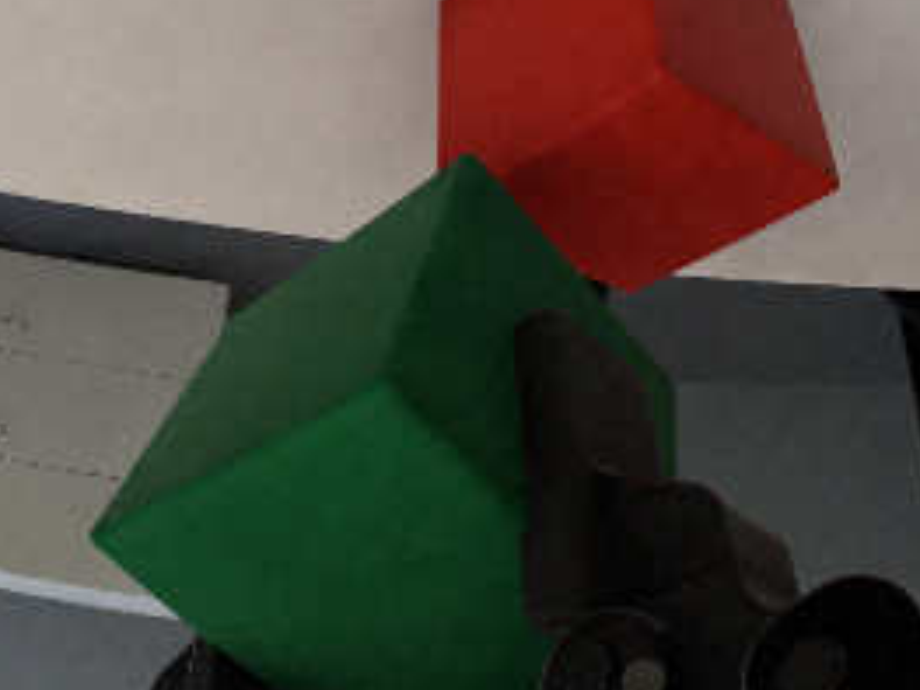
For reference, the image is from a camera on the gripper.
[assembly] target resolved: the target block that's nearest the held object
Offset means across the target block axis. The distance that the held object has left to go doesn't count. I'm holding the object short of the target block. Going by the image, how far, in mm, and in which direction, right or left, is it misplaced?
31.8 mm, left
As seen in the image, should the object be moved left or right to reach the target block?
Right
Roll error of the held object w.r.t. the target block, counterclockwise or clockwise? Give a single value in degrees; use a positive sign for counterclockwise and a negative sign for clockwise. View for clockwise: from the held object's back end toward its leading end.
-7
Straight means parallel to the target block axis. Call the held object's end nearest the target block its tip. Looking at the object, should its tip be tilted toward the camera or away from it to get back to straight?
toward
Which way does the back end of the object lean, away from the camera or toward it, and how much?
Toward the camera, 32 degrees.
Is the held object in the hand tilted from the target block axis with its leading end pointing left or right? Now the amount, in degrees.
right, 6°
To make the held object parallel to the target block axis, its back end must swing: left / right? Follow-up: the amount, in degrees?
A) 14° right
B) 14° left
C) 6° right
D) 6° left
C
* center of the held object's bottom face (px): (448, 353)
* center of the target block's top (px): (644, 206)
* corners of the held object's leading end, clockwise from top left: (230, 315), (471, 144), (679, 383), (429, 507)
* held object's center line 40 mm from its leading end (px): (386, 552)
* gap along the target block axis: 2.47 cm
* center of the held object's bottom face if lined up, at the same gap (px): (659, 347)
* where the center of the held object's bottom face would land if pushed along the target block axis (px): (450, 212)
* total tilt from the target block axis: 32°
